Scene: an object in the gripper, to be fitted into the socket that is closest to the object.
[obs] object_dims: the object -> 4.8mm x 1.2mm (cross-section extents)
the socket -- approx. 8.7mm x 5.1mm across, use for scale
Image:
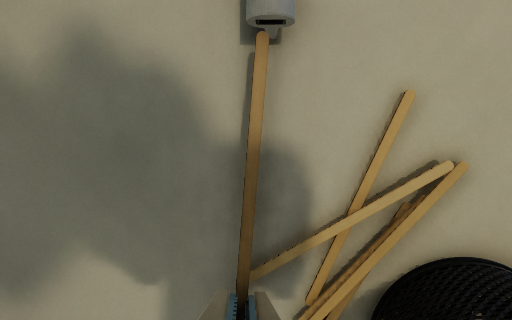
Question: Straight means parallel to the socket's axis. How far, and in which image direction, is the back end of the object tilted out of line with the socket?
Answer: 4° to the left

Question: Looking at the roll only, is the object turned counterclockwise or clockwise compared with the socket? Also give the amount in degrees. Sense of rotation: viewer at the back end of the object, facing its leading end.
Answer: Unclear from this view: somewhere between 24° clockwise and 10° counterclockwise. I'd look again from closer, or from another side.

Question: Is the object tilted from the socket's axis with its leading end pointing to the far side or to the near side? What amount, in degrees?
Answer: 4° to the far side
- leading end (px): x=263, y=31
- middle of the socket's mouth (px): x=270, y=22
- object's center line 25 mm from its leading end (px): x=257, y=103
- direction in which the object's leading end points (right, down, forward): [0.08, -0.99, -0.09]
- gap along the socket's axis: 3 mm
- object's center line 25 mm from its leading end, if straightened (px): x=261, y=103
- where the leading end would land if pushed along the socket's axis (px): x=263, y=22
